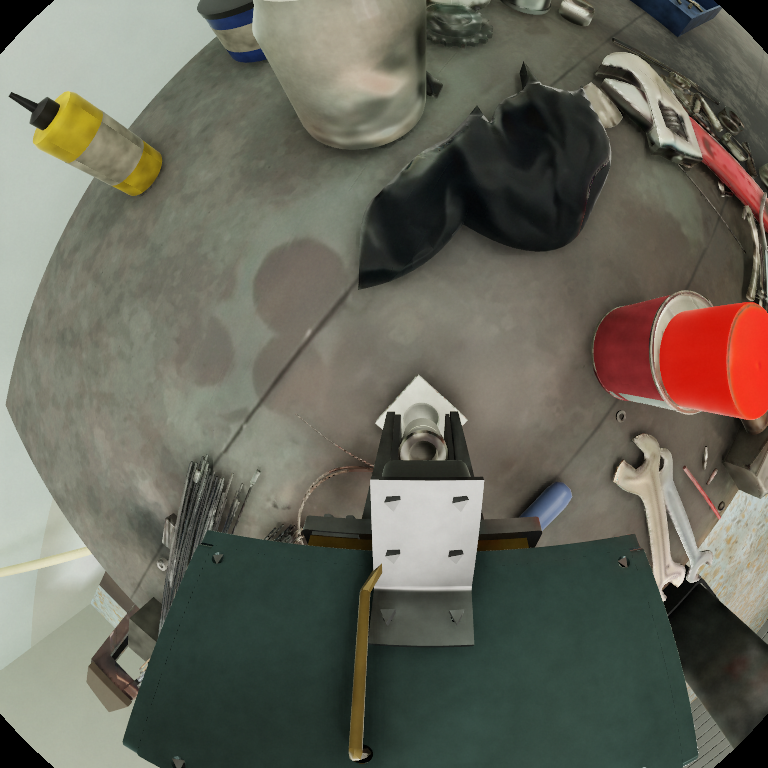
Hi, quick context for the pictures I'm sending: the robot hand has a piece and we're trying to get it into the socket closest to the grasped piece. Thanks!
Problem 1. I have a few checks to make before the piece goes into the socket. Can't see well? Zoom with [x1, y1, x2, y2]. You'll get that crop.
[360, 370, 460, 470]
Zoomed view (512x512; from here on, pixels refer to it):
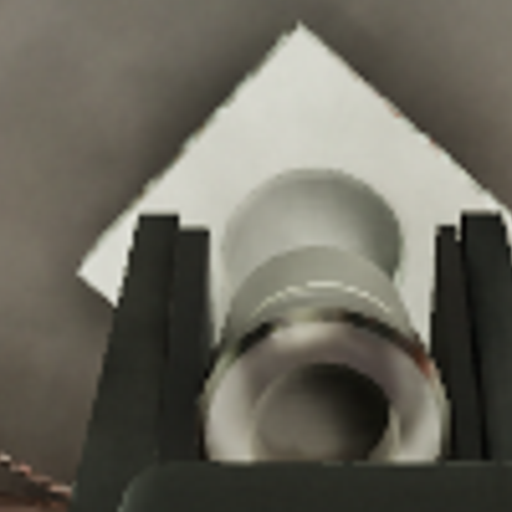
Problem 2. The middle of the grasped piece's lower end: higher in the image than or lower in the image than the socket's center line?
Lower
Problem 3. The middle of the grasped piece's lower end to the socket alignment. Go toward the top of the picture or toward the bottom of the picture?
Up
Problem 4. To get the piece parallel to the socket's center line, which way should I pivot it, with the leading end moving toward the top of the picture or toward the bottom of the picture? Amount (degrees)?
2.0° up
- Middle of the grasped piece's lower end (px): (317, 338)
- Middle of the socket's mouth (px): (312, 260)
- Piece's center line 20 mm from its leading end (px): (321, 375)
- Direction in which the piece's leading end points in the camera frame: [0.09, -0.03, 1.00]
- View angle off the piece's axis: 10.5°
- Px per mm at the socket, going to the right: 8.0
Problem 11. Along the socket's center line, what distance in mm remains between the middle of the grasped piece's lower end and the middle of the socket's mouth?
Unclear from nearly end-on: probably 20 to 44 mm. A side view would settle it.
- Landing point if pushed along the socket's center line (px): (313, 287)
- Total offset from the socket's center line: 3.4 mm
